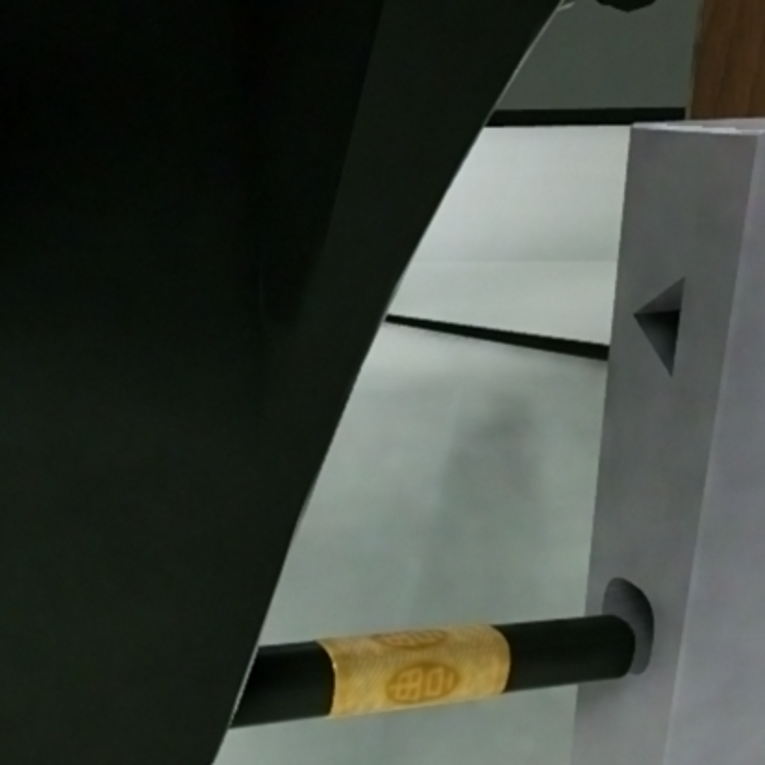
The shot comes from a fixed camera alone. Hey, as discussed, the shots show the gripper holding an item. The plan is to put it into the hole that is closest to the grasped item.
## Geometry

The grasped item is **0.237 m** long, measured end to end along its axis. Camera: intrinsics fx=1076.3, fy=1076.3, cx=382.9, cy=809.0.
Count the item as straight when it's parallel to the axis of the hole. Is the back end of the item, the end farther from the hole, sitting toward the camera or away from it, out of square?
Toward the camera
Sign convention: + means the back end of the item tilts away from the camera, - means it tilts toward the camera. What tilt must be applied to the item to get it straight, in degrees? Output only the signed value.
+9
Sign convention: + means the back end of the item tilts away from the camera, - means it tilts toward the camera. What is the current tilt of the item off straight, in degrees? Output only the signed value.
-9
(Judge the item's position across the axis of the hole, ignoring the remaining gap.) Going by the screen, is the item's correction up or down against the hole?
The correction is up on the screen.
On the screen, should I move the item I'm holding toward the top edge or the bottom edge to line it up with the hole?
top
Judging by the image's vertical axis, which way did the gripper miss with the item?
Down
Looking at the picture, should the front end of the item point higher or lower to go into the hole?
higher
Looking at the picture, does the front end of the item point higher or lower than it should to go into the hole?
lower
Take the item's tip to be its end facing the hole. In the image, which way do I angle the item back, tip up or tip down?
Tip up
